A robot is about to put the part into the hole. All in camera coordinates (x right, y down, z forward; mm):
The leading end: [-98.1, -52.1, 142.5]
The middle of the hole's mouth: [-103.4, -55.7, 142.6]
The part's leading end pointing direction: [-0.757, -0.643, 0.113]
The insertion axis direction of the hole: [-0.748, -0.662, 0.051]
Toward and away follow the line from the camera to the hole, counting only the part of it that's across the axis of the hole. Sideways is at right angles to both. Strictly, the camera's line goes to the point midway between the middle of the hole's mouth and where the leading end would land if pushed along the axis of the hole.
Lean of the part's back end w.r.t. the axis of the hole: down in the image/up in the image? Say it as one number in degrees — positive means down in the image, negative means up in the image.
-0.5

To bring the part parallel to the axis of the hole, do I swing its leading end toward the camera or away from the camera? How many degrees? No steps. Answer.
3.7° toward

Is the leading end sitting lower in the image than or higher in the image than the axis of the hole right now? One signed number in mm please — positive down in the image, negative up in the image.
-0.8
